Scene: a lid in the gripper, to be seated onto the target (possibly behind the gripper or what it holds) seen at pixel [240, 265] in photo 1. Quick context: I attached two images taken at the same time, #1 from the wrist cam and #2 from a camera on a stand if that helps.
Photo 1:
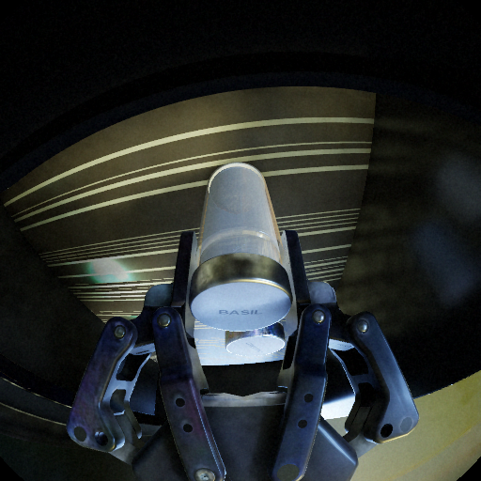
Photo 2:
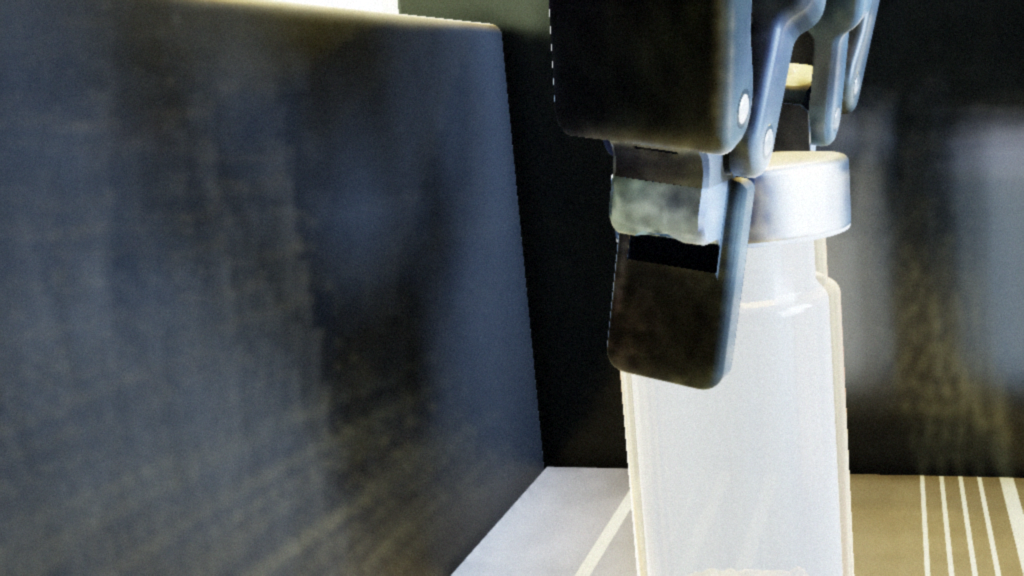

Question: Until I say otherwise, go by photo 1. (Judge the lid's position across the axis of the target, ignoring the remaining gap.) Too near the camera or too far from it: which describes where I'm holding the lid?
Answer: Too far from it.

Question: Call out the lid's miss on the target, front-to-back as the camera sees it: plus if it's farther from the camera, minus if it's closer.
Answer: +2.1 mm
